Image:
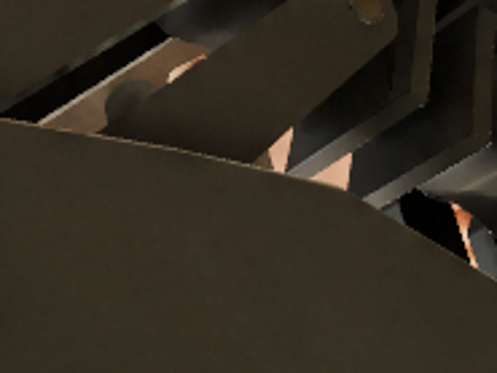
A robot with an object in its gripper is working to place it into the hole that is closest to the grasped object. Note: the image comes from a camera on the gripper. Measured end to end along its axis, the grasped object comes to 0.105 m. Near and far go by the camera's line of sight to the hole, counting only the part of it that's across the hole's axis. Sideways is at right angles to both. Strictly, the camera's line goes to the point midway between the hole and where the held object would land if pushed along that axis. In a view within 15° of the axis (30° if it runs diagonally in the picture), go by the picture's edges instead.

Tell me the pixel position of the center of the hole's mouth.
[143, 116]
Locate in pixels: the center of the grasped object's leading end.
[195, 104]
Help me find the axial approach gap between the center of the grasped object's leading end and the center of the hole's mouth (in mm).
11 mm
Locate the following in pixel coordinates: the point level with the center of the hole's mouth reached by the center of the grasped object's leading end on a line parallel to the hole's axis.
[151, 144]
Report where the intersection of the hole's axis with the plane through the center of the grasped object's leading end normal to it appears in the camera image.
[185, 74]
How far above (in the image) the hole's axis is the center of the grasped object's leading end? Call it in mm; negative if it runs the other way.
-3
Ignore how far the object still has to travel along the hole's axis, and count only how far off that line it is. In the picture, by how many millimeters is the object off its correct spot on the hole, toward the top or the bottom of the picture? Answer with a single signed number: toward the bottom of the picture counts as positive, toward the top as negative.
+3 mm
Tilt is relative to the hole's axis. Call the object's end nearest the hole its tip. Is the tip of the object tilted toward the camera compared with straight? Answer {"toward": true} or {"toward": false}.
{"toward": true}
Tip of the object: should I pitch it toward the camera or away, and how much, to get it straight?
Away, 7°
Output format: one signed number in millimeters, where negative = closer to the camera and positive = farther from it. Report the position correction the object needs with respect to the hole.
2
